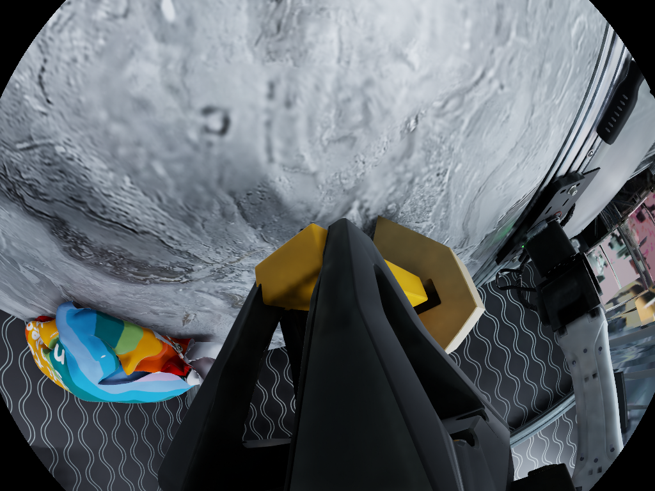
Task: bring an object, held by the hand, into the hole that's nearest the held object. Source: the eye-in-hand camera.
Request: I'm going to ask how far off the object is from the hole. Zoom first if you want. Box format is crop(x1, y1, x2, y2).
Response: crop(240, 200, 500, 460)
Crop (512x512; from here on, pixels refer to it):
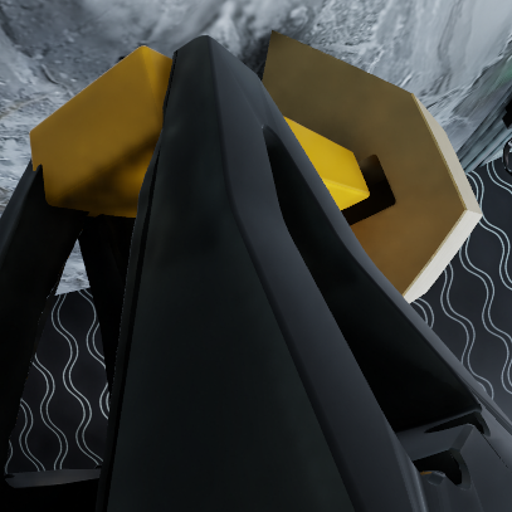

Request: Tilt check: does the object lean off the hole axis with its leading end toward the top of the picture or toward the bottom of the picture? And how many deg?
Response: 1 degree down

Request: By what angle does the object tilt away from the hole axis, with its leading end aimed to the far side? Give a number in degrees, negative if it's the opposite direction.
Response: 1

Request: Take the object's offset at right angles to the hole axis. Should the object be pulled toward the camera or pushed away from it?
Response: pulled

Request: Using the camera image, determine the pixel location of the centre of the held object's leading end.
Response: [320, 193]

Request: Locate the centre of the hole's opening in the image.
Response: [342, 199]

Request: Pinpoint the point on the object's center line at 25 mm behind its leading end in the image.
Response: [282, 184]

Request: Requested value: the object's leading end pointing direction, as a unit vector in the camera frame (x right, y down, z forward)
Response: [0.63, 0.27, 0.73]

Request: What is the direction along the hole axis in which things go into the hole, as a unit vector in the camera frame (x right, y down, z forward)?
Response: [0.64, 0.25, 0.72]

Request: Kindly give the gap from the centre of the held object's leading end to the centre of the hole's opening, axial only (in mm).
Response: 1.5

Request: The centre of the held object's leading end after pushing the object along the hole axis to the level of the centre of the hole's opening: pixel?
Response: [322, 194]

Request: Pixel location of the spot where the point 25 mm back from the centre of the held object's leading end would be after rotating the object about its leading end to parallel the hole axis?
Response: [281, 186]
